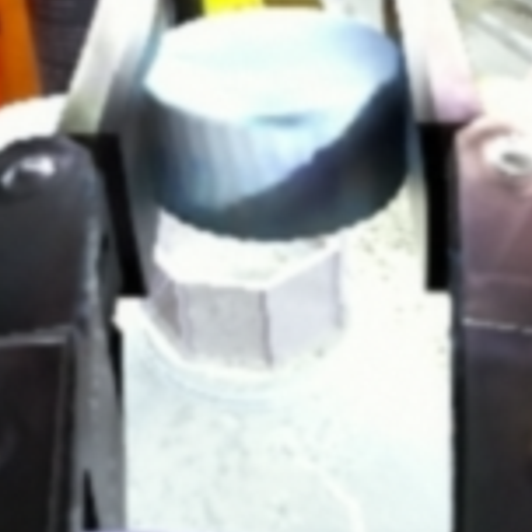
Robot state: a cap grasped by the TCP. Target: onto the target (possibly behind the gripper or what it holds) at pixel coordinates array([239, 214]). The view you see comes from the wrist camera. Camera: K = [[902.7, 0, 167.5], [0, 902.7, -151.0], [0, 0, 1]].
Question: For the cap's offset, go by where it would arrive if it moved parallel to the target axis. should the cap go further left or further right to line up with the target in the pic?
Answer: further left

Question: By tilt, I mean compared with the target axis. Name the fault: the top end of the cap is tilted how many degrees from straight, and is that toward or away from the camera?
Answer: 2.9 degrees away from the camera

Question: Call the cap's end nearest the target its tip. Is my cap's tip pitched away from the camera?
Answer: No.

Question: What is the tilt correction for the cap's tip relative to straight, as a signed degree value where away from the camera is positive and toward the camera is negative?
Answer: +2.9°
